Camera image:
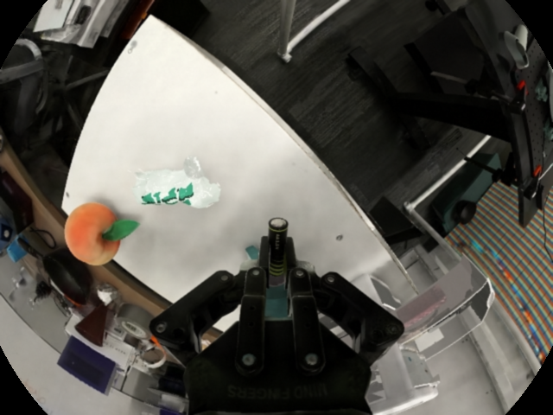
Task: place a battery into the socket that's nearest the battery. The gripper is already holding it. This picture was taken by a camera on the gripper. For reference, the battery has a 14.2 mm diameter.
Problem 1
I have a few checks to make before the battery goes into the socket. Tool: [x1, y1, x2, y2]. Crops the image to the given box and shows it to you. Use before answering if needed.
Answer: [220, 210, 320, 310]
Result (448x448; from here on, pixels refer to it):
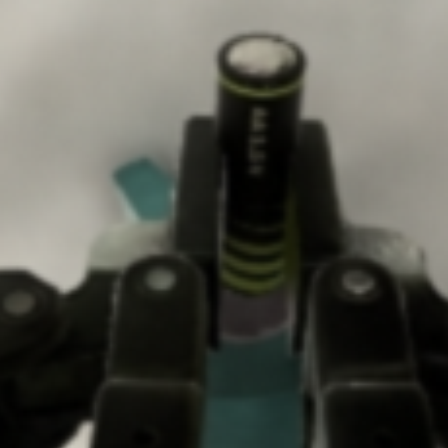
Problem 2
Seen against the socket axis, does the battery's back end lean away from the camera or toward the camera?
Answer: Toward
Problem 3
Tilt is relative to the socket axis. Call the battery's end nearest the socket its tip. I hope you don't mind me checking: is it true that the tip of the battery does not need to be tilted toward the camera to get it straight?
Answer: No
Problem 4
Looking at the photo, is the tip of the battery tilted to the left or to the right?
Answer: To the left.
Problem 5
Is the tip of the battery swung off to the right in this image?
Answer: No.
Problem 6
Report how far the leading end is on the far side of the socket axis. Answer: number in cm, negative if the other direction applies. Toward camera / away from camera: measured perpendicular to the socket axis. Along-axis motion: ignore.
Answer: -0.31
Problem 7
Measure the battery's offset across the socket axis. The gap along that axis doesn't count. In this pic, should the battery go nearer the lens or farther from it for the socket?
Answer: Farther
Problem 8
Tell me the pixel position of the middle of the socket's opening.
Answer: (251, 302)
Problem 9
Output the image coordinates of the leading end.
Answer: (248, 275)
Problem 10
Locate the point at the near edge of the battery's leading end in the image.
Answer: (254, 301)
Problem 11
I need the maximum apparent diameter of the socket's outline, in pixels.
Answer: 92 px
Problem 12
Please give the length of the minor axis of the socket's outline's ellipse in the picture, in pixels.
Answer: 64 px
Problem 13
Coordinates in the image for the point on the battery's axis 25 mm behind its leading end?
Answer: (254, 177)
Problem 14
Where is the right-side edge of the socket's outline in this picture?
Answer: (296, 291)
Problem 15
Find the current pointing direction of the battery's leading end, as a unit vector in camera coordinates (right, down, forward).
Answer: [-0.04, 0.86, 0.50]
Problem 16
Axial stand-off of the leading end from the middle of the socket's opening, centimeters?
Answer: 1.07 cm
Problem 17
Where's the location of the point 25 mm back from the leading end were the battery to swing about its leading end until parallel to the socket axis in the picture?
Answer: (222, 174)
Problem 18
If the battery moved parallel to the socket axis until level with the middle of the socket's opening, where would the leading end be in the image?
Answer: (258, 312)
